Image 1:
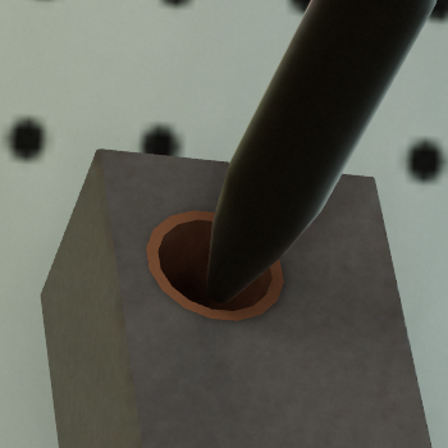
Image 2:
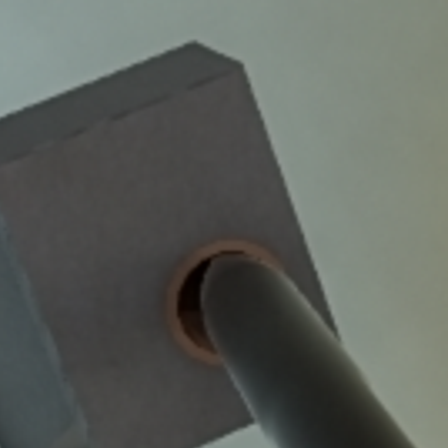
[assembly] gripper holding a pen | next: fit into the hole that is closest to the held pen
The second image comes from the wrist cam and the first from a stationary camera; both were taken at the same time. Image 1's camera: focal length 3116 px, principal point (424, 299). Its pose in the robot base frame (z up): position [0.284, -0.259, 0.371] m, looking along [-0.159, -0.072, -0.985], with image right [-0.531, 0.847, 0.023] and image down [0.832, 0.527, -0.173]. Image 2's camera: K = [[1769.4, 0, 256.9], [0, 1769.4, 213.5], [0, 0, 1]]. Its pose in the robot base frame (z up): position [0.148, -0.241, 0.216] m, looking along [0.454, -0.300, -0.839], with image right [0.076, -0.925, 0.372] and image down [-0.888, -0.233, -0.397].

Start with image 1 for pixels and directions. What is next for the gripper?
Tilt the pen's rear end 2.4° left and 3.1° to the near side, pivoting on its leading end. Shift the pen 1.7 mm left and 4.8 mm to the far side. Then guide it straight in.
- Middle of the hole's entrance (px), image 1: (215, 264)
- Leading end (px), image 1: (219, 292)
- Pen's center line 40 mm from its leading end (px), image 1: (351, 39)
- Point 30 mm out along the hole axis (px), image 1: (296, 83)
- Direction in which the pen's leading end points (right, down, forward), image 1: [-0.38, 0.65, 0.66]
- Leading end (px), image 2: (222, 267)
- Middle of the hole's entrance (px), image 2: (229, 303)
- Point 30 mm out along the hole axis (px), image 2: (296, 372)
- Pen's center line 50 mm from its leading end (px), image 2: (322, 412)
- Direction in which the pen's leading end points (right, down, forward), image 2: [-0.21, -0.25, 0.95]
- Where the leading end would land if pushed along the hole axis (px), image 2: (219, 264)
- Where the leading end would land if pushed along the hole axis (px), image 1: (216, 299)
